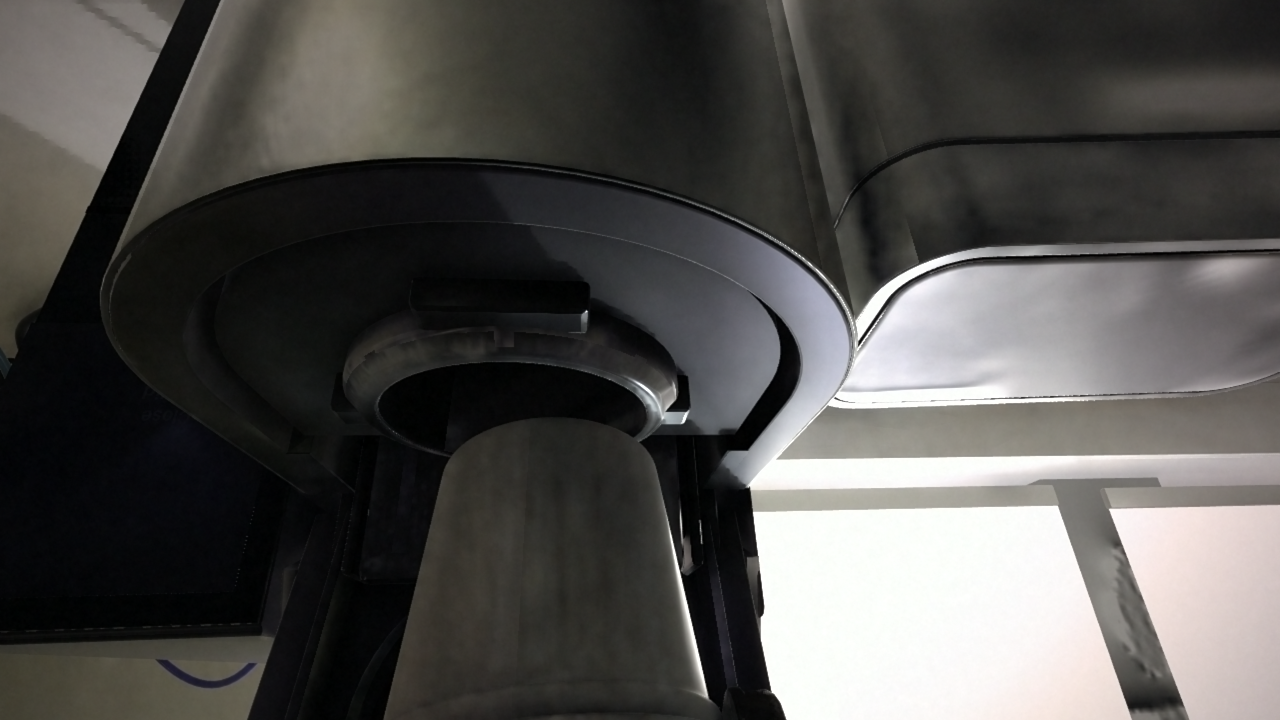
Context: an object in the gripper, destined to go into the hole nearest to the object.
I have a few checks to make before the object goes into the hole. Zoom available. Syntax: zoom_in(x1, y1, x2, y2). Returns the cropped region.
zoom_in(240, 180, 780, 720)
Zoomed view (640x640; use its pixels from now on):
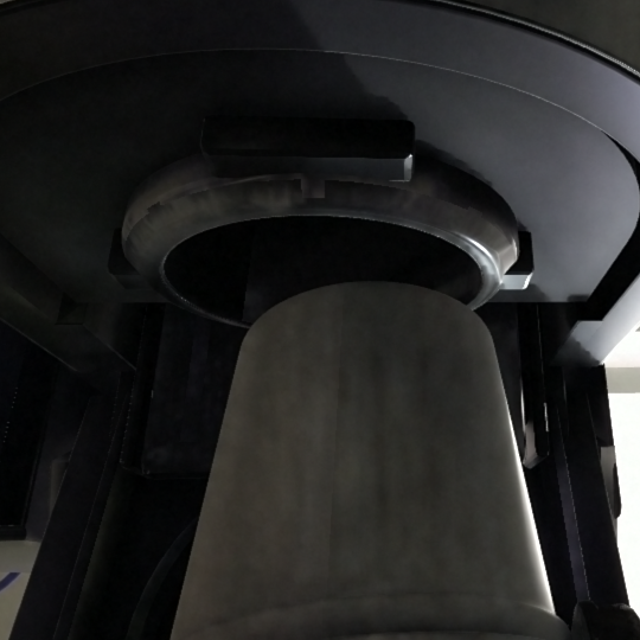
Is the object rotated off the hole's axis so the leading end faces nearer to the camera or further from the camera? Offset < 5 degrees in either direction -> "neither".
Further
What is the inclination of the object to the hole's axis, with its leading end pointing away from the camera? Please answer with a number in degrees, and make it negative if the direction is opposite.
17
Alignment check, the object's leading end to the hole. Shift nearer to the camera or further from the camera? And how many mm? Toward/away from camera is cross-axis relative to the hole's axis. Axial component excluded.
Nearer, 3.5 mm
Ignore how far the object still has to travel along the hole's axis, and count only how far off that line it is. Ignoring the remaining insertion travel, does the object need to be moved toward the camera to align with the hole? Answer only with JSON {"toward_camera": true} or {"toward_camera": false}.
{"toward_camera": true}
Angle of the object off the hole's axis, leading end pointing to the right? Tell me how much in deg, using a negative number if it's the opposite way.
-1
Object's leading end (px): (369, 355)
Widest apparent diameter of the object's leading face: 253 px
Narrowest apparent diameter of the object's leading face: 140 px
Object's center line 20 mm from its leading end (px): (369, 486)
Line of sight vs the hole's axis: 69 degrees
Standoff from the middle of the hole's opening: 9.7 mm
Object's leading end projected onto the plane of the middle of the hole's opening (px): (371, 294)
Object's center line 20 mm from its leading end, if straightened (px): (366, 498)
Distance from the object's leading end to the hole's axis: 7.5 mm
